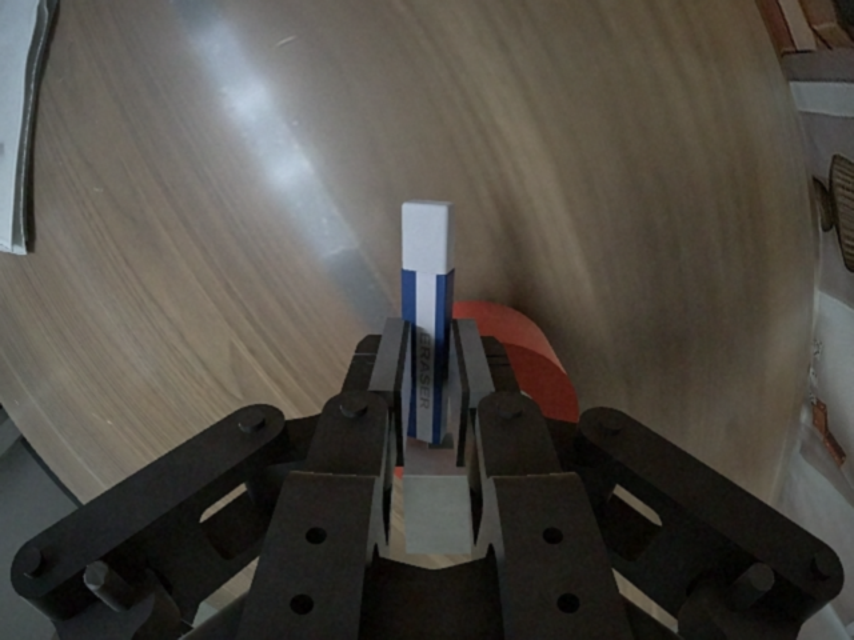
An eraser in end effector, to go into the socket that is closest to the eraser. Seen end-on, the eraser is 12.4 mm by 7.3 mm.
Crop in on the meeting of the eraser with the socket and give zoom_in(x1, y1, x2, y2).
zoom_in(360, 310, 510, 460)
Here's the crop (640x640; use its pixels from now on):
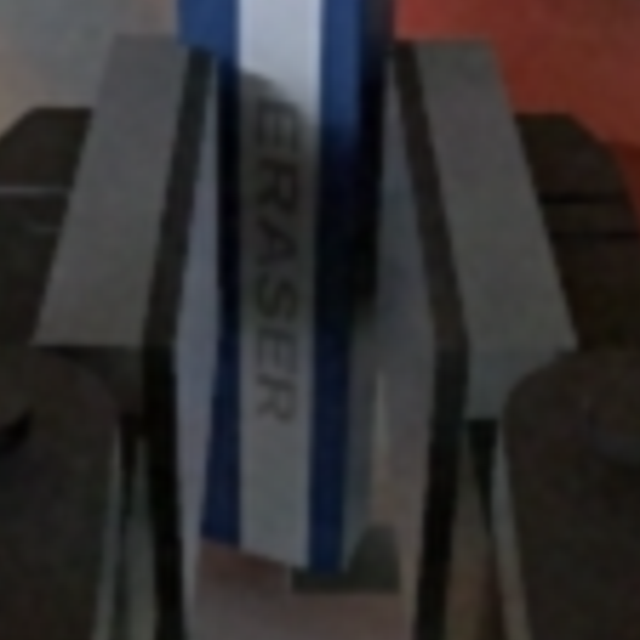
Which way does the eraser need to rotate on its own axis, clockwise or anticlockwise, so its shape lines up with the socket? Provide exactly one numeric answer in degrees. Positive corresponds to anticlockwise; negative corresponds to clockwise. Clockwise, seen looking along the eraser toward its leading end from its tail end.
21
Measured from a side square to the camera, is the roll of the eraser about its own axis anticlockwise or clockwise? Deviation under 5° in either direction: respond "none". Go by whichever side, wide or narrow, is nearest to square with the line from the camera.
Clockwise
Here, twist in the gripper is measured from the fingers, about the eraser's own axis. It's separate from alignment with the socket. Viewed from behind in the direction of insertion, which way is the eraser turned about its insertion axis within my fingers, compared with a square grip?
Clockwise
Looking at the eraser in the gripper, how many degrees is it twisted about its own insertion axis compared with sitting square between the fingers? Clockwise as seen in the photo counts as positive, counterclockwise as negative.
22°
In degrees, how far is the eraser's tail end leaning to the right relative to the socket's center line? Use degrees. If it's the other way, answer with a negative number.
0
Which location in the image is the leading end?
(281, 529)
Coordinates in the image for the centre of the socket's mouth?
(372, 558)
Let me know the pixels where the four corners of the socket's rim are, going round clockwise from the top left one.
(288, 523), (452, 524), (459, 593), (286, 592)
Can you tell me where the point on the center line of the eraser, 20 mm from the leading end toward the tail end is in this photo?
(283, 329)
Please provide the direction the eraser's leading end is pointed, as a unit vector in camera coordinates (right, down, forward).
[-0.01, 0.89, 0.45]
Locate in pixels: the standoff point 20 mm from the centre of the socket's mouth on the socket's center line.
(382, 356)
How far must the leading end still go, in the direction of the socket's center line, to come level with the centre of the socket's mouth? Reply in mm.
3 mm
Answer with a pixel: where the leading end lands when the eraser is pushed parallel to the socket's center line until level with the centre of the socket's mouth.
(280, 553)
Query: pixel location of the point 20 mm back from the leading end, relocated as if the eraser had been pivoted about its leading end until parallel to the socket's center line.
(282, 323)
